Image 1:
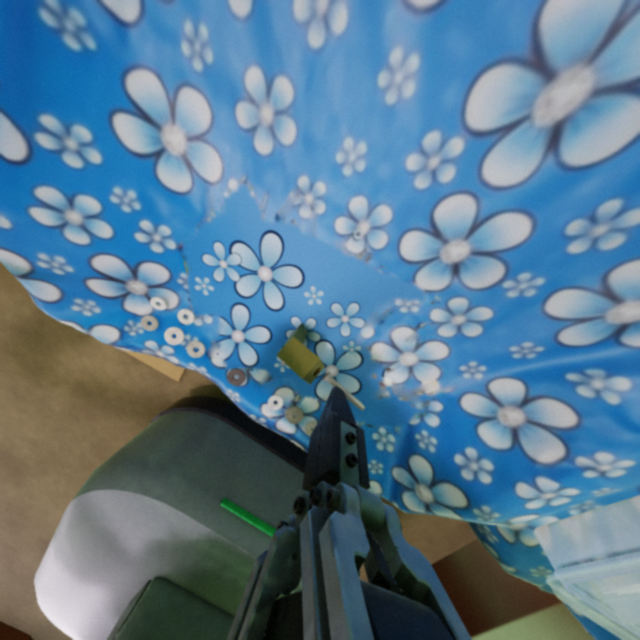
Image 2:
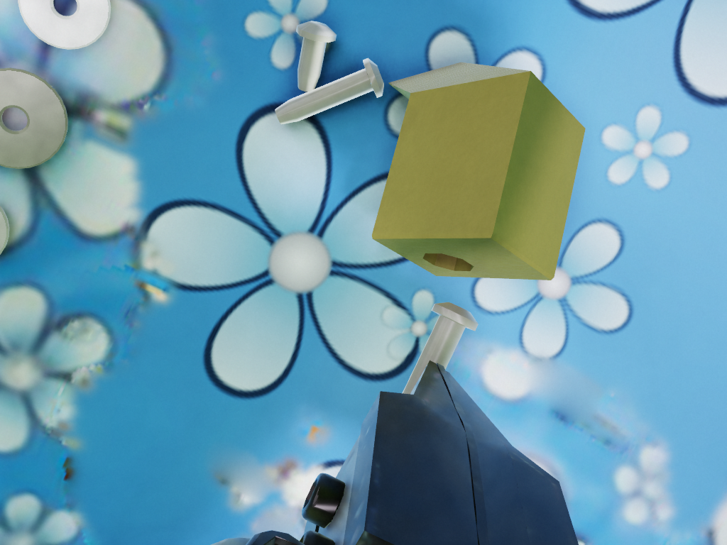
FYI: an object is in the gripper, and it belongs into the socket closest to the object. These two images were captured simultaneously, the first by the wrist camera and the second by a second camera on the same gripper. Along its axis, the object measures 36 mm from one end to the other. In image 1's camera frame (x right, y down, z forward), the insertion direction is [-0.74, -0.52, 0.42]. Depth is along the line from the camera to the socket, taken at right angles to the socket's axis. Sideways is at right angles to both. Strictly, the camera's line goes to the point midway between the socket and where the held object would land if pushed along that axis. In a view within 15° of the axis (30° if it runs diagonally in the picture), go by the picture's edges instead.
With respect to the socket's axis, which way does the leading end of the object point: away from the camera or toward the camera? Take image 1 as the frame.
Toward
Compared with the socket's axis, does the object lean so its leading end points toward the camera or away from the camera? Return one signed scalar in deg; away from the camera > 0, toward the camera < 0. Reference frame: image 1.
-16
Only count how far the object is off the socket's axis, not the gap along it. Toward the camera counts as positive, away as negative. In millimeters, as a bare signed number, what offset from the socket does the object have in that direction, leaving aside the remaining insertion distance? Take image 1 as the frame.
3.3
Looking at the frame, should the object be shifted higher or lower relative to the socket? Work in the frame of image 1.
Lower
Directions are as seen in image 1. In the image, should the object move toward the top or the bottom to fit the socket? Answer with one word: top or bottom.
bottom
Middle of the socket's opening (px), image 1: (317, 371)
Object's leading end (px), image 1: (324, 375)
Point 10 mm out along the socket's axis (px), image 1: (326, 380)
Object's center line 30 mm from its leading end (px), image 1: (357, 403)
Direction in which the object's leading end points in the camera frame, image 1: [-0.77, -0.62, 0.16]
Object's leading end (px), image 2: (459, 307)
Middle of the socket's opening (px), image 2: (448, 262)
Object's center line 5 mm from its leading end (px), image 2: (446, 334)
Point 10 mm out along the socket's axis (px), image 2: (434, 318)
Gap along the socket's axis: 7.3 mm
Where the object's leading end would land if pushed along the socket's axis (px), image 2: (469, 265)
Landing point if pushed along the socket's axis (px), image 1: (317, 369)
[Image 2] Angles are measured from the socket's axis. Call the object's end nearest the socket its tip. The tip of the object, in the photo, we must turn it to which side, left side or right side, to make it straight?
left
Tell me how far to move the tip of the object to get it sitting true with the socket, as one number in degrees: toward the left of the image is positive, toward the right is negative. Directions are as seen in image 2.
12°
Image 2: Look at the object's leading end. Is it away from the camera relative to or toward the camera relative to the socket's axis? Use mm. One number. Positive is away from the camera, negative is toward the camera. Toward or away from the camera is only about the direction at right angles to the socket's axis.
-0.9
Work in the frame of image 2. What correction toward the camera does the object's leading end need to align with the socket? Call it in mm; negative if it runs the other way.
-0.9
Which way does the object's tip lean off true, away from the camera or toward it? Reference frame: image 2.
Toward
